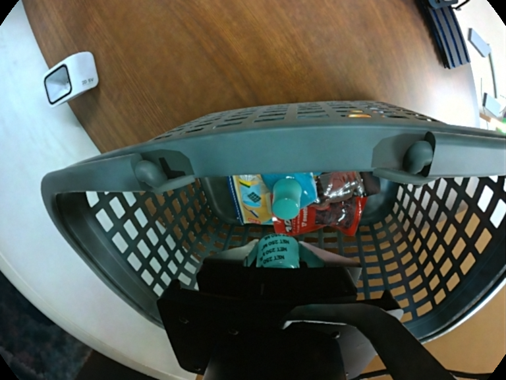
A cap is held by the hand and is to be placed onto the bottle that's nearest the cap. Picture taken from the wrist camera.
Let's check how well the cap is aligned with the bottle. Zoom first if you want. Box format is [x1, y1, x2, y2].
[240, 160, 360, 280]
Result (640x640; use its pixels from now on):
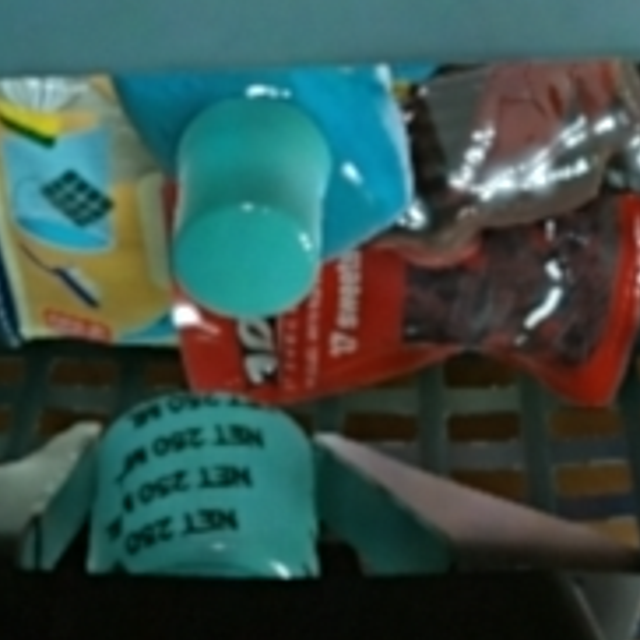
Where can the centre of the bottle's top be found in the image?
(244, 266)
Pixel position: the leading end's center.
(204, 461)
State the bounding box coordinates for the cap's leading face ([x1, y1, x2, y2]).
[96, 386, 311, 525]
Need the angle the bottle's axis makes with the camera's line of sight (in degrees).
40
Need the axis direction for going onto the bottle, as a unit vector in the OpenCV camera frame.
[0.18, -0.57, 0.80]
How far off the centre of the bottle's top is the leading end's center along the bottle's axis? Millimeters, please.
27.5 mm
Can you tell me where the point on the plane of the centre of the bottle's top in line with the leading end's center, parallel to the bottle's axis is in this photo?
(220, 338)
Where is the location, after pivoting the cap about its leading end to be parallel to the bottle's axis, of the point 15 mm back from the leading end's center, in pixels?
(193, 539)
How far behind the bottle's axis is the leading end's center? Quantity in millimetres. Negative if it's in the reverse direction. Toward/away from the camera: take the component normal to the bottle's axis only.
16.6
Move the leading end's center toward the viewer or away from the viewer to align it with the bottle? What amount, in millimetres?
16.6 mm toward
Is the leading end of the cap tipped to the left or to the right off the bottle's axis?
left
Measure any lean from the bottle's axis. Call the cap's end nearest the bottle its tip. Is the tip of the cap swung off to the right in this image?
No.
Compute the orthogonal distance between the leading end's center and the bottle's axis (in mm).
16.8
